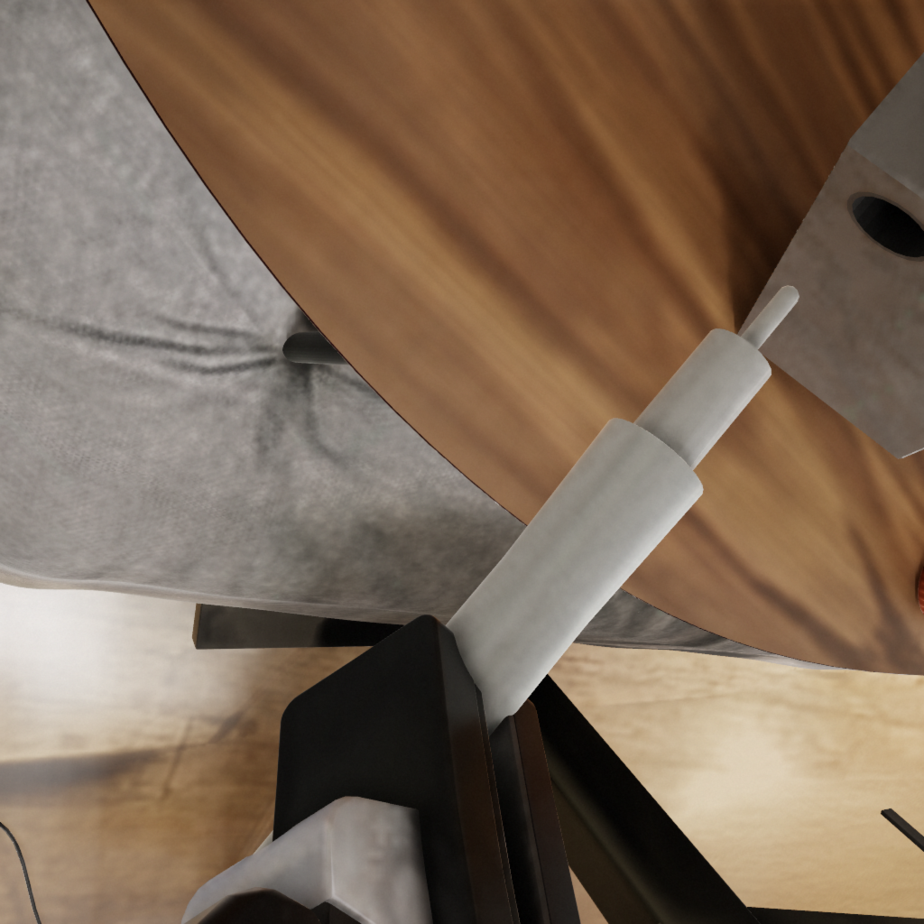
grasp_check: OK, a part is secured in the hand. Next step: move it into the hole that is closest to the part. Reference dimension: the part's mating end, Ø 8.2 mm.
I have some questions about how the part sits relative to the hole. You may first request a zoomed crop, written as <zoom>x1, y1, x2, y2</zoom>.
<zoom>494, 50, 924, 480</zoom>
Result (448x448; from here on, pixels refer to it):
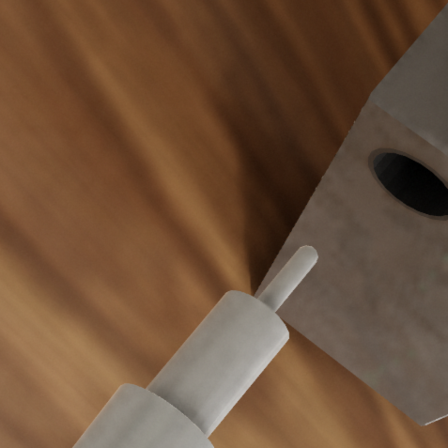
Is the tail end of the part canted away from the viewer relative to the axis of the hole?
no
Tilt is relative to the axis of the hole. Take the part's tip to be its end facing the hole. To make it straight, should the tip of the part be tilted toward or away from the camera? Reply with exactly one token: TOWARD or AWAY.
TOWARD
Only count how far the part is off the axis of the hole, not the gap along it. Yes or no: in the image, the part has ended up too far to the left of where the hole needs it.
Yes
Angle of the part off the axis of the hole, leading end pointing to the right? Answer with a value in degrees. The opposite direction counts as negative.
-1
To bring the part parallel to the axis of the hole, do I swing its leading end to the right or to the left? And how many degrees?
right, 1°
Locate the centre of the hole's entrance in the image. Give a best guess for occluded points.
(412, 184)
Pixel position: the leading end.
(313, 248)
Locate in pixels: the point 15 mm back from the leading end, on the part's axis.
(228, 351)
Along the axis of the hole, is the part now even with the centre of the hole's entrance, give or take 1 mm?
no
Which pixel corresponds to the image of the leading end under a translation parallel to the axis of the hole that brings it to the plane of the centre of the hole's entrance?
(385, 163)
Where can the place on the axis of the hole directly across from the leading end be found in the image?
(339, 270)
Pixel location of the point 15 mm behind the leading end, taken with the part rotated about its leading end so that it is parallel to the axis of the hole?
(223, 353)
